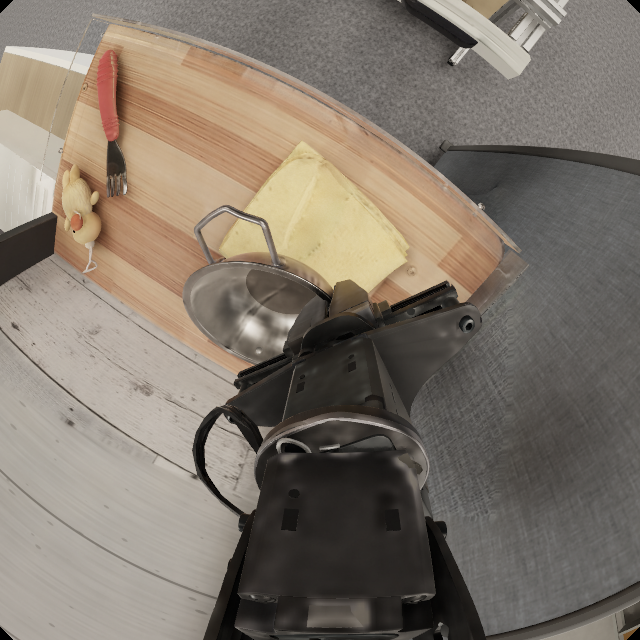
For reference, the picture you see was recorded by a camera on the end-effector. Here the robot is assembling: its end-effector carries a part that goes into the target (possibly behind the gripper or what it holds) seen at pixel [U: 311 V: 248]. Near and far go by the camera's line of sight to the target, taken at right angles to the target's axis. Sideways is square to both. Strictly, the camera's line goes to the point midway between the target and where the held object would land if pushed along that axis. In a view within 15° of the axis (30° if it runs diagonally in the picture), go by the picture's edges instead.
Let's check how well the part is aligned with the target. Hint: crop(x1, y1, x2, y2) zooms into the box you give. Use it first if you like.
crop(150, 80, 480, 410)
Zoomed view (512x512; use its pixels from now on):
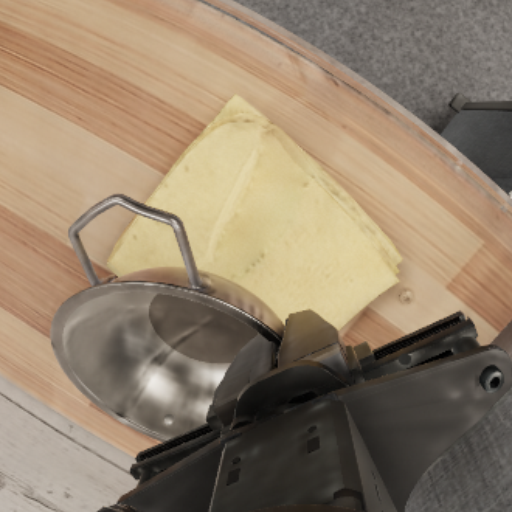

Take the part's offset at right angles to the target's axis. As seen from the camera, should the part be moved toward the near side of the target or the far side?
near

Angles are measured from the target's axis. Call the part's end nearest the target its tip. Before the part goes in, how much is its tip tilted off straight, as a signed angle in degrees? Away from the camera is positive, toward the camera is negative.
-21°

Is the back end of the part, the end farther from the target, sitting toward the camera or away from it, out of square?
Away from it

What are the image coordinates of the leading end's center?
[202, 324]

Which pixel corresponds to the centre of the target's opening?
[250, 260]

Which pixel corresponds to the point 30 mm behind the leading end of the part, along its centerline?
[178, 385]

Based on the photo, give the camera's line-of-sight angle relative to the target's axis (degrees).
20 degrees

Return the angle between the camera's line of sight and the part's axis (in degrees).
50 degrees

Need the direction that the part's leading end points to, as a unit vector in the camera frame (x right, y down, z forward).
[0.20, -0.78, 0.59]

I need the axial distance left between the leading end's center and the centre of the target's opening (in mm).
46.1 mm

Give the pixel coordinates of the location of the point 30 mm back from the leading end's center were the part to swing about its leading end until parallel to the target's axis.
[182, 362]

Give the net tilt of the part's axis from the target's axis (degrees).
22 degrees
